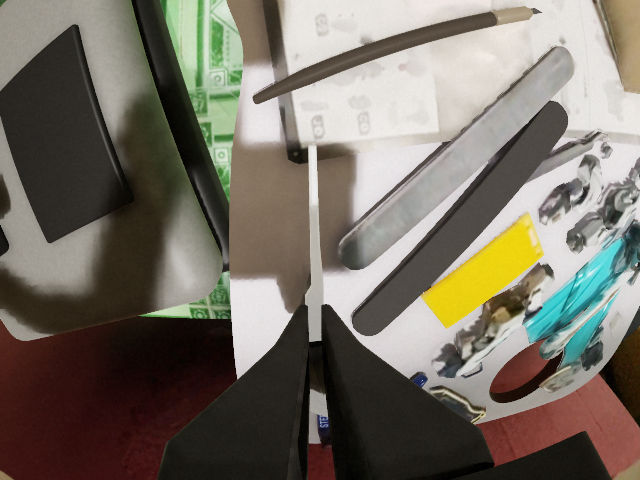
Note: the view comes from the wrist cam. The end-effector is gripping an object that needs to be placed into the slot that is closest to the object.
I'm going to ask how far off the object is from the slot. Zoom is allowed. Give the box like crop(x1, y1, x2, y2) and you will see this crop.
crop(250, 270, 350, 370)
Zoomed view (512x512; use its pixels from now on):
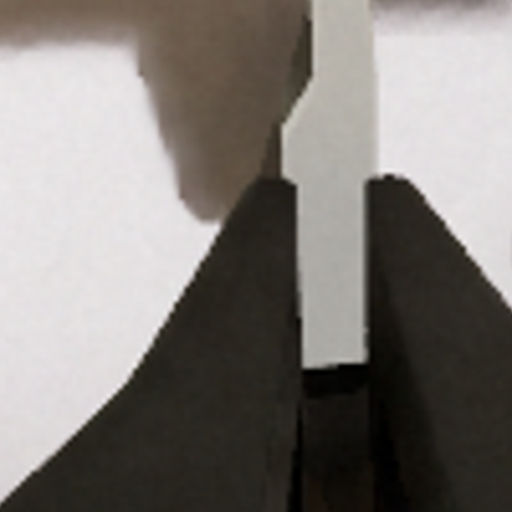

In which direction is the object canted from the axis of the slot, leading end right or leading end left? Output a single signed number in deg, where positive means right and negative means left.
-10

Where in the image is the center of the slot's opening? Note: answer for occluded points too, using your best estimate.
(317, 382)

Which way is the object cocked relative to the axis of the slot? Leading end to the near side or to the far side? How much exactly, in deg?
5° to the far side

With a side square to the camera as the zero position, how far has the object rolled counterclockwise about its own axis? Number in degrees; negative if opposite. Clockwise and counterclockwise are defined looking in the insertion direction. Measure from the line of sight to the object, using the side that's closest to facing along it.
6

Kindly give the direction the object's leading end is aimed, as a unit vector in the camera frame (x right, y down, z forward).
[0.02, 0.89, 0.45]

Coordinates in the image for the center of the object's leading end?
(334, 360)

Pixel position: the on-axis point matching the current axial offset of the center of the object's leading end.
(309, 358)

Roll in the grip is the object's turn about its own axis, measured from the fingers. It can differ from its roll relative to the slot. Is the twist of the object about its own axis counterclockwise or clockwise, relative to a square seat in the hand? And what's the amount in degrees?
5° counterclockwise

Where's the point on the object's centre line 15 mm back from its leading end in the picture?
(328, 205)

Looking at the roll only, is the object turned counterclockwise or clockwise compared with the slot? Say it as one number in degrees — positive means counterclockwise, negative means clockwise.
6

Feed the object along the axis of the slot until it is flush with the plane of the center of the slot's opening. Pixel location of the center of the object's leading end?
(342, 385)

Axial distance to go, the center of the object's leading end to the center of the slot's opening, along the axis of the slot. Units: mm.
2.6 mm
